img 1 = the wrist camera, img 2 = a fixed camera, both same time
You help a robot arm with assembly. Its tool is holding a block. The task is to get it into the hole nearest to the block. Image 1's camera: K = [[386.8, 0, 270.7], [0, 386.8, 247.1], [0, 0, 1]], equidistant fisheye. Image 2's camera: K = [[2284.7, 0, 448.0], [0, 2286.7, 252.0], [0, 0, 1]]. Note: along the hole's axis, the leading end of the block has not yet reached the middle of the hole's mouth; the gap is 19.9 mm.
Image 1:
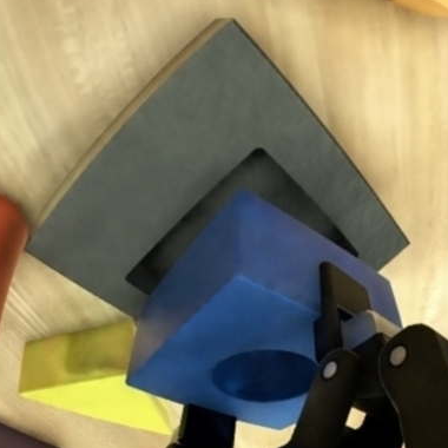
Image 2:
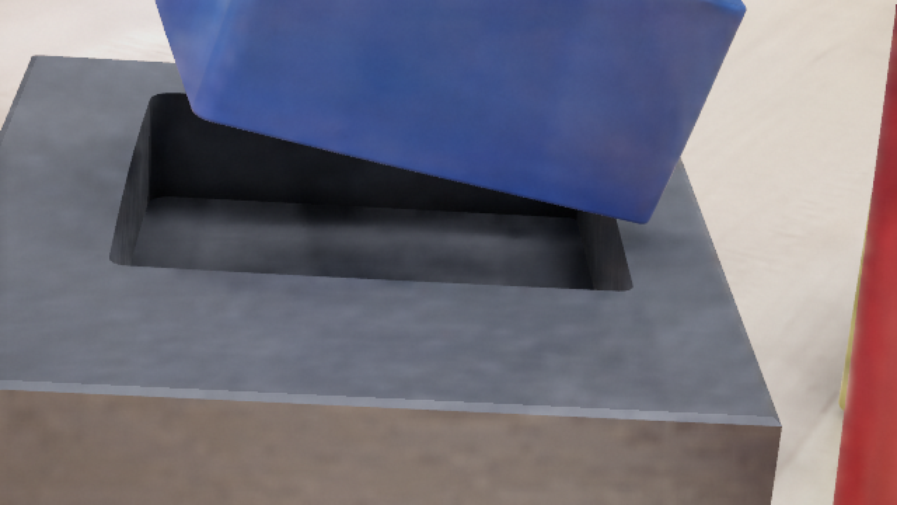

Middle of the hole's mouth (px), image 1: (250, 266)
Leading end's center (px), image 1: (264, 296)
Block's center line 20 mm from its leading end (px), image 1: (264, 337)
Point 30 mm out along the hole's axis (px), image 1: (270, 312)
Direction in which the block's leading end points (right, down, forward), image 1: [-0.03, -0.67, 0.74]
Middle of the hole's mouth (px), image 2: (370, 182)
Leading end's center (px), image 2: (378, 67)
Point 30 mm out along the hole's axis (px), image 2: (381, 8)
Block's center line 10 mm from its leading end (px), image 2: (399, 12)
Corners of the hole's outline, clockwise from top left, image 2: (148, 91), (587, 115), (637, 292), (104, 265)
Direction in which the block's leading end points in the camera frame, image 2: [-0.36, 0.84, 0.40]
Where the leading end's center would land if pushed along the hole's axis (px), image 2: (370, 181)
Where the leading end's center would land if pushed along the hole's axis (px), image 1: (251, 267)
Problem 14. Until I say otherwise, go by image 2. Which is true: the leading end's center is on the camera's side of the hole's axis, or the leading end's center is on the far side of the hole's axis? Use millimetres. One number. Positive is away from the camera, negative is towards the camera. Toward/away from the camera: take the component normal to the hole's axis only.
0.7
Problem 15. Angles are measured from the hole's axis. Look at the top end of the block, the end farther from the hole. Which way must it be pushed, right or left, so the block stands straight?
Left
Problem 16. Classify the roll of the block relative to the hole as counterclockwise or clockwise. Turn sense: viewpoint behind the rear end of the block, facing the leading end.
Counterclockwise
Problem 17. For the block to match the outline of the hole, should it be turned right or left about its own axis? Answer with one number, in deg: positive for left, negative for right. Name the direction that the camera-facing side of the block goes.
13
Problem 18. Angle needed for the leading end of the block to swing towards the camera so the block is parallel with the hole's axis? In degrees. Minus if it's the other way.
3
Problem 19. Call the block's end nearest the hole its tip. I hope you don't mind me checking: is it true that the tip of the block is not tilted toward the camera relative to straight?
Yes
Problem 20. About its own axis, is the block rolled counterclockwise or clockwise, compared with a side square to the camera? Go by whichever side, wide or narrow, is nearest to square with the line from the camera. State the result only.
Counterclockwise
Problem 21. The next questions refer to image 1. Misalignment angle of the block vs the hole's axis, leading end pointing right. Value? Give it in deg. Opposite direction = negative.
17
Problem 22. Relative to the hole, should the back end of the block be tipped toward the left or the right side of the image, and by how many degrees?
Toward the right side, 17 degrees
